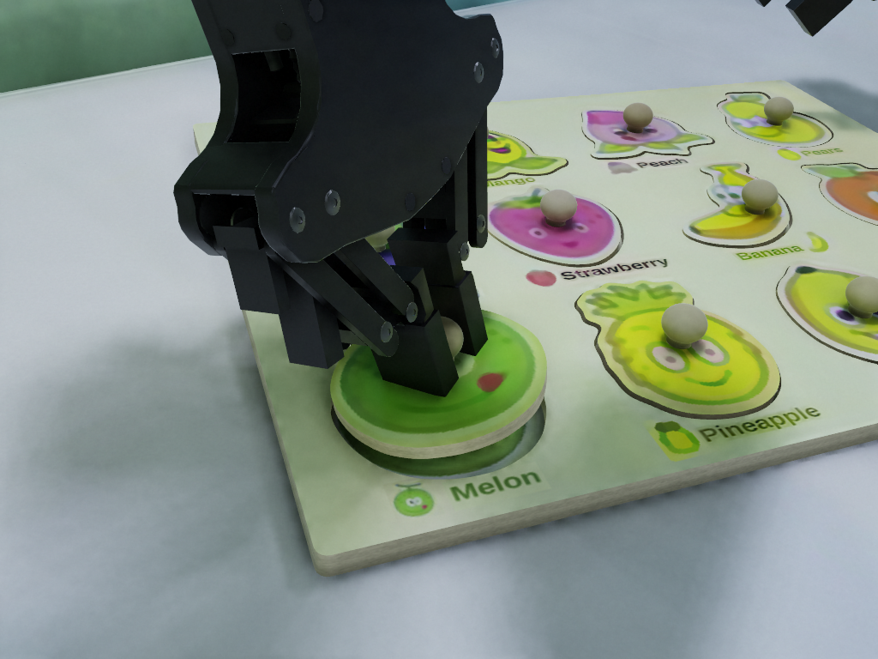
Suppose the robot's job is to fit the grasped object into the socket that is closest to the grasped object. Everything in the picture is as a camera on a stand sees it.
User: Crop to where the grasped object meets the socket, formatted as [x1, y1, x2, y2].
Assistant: [190, 189, 660, 659]
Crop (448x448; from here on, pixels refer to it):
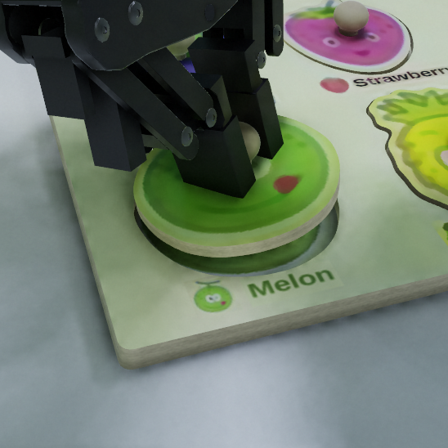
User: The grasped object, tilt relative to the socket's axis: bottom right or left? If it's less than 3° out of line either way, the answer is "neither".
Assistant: Right
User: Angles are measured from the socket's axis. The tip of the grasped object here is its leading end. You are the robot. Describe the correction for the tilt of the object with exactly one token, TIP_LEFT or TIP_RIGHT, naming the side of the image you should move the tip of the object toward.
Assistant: TIP_LEFT
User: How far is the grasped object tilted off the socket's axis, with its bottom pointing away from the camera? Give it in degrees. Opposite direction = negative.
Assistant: 2.4
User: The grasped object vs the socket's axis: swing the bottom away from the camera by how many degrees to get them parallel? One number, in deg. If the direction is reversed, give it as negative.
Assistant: -2.4
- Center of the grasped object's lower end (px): [228, 169]
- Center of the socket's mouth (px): [229, 189]
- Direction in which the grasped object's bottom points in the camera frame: [0.10, 0.77, 0.63]
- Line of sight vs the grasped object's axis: 48.7°
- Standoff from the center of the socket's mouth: 7 mm
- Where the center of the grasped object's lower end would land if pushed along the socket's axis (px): [226, 188]
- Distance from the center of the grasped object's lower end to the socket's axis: 1 mm
